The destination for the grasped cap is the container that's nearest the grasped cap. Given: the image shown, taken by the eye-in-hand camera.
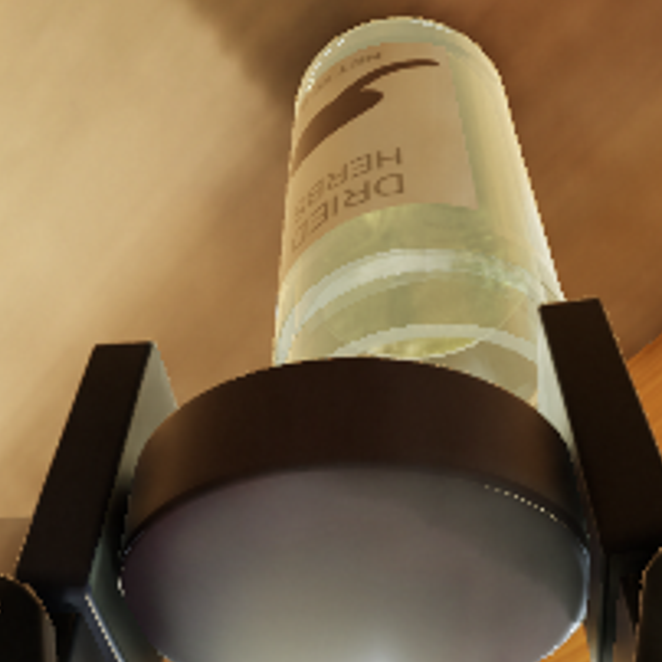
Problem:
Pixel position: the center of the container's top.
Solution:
[432, 433]
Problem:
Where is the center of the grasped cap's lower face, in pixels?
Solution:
[356, 512]
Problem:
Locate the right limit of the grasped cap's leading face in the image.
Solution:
[577, 493]
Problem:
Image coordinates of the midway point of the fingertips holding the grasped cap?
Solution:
[355, 385]
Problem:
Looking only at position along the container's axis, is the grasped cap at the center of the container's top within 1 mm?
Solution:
No
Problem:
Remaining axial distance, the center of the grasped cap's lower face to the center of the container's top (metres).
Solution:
0.0247 m
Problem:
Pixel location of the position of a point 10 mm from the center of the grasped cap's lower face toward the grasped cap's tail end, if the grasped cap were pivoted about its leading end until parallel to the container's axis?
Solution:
[358, 595]
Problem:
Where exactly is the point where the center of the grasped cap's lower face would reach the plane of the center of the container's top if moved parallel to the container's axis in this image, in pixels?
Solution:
[351, 346]
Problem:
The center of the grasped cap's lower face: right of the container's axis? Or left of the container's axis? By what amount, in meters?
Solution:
Left, 0.0091 m
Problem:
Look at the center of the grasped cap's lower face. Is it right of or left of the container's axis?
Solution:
Left
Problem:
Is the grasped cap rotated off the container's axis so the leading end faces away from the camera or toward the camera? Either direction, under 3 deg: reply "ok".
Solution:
ok
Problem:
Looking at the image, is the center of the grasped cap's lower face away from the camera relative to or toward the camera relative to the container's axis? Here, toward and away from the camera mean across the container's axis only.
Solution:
Toward
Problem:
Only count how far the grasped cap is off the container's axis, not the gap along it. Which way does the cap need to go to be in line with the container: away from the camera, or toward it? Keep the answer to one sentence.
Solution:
It needs to go away from the camera.
